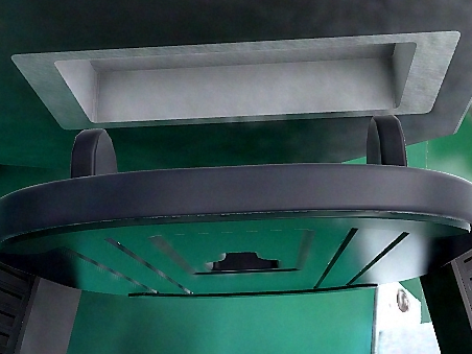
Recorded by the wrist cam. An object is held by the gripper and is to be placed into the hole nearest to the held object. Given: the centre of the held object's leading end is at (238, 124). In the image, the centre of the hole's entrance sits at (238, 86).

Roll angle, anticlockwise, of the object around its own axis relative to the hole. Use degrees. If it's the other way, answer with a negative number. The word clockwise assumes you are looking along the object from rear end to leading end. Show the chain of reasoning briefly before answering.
Across its leading end, its midline runs from (86, 131) to (391, 116)
Matched to the hole, that would run from (87, 132) to (392, 115)
So it's rolled about 1° clockwise
Answer: -1

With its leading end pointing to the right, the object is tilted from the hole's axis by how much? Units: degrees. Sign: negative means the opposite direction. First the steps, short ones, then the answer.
Leading end at (238, 124)
20 mm back along its center line: (241, 219)
If it were straight, that would be at (239, 216)
The difference has a component of 2.0 px to the right
At about 5.09 px/mm, that's 2.0 / 5.09 = 0.4 mm
Its rear end leans asin(0.4 / 20) = 1° that way, so its leading end points to the left
Answer: -1

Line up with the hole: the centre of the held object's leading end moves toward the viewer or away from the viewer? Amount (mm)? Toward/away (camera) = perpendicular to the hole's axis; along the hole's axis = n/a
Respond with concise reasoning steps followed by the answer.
Leading end at (238, 124), hole at (238, 86)
Gap along the axis ≈ 7.3 mm
Pushed straight in, it lands at (237, 92)
Its miss has a component of 6.2 px away from the viewer
Scale that way ≈ 2.32 px/mm
Offset = 6.2 / 2.32 = 2.7 mm
Answer: 2.7 mm toward

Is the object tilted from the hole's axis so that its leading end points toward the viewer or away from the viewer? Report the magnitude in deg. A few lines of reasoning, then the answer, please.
Leading end at (238, 124)
20 mm back along its center line: (241, 219)
If it were straight, that would be at (239, 216)
The difference has a component of 4.2 px away from the viewer
At about 1.59 px/mm, that's 4.2 / 1.59 = 2.6 mm
Its rear end leans asin(2.6 / 20) = 7° that way, so its leading end points toward the viewer
Answer: 7° toward

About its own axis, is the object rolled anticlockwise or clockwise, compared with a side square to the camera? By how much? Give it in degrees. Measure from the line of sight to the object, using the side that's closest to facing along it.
2° anticlockwise

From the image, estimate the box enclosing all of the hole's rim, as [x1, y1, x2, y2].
[52, 41, 418, 123]

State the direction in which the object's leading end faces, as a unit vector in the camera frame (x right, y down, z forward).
[-0.04, -0.96, 0.27]
